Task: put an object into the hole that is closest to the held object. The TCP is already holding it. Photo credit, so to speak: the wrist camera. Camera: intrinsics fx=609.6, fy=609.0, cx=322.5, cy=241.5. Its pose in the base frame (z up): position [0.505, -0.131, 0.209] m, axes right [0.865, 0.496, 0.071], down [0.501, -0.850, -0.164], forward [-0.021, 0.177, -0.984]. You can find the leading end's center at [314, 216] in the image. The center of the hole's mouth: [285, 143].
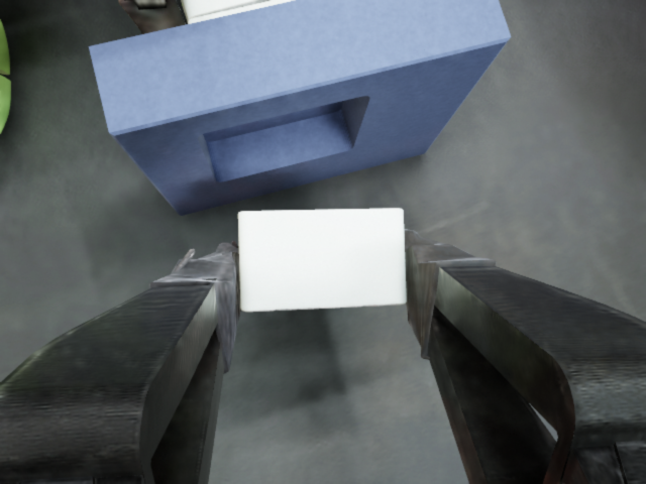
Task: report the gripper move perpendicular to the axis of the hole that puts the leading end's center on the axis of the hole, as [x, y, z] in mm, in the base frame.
[-0.7, -0.7, -10.6]
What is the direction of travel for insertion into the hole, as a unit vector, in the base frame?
[-0.71, 0.70, 0.00]
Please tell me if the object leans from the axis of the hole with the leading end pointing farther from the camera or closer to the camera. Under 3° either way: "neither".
Closer
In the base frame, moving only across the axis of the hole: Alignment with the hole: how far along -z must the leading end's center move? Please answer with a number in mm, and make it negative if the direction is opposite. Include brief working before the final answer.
Move right ≈ -2.0 mm, along [0.70, 0.71, 0.10]
Move farther from the camera ≈ 10.4 mm, along [0.07, 0.07, -0.99]
z: -2.0 × 0.1 + 10.4 × -0.99 = -10.5 mm
Answer: 10.5
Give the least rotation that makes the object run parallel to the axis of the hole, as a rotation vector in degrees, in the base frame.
[-5, -5, 13]
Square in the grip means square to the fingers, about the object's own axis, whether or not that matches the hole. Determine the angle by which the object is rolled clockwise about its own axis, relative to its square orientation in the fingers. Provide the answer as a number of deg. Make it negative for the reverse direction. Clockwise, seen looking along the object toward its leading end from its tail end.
4
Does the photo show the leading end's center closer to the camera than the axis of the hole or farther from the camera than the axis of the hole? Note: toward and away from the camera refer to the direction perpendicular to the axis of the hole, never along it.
Closer
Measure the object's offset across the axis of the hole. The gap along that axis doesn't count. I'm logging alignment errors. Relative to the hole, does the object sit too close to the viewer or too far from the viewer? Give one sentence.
It sits too close to the viewer.
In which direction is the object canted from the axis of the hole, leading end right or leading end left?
Right
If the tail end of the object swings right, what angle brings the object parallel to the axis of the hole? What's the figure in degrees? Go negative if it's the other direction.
14
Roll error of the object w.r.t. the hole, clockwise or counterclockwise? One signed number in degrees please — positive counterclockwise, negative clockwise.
-3
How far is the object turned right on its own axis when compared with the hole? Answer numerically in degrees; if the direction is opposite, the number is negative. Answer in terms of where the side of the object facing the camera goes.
3
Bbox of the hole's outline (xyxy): [195, 92, 372, 183]
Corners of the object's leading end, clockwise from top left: [237, 210], [406, 207], [371, 220], [239, 223]
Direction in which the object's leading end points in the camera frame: [-0.03, -1.00, 0.04]
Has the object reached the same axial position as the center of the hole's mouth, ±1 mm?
No
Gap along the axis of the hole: 23.2 mm
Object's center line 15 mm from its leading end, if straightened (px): [330, 274]
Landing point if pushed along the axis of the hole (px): [289, 129]
